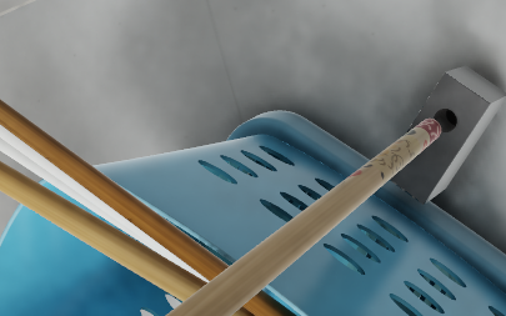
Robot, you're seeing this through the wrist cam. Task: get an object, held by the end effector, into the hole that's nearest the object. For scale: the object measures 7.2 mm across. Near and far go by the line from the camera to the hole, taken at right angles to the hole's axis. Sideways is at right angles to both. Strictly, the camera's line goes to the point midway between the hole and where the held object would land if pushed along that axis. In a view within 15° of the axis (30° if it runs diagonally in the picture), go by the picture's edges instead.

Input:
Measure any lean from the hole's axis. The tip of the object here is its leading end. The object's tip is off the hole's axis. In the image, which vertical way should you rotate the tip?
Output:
Down
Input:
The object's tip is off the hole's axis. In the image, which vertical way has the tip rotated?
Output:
Up
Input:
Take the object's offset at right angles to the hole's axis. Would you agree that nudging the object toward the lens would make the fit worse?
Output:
Yes
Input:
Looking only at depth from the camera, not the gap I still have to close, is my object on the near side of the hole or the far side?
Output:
It's on the near side.
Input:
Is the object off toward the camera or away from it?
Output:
toward
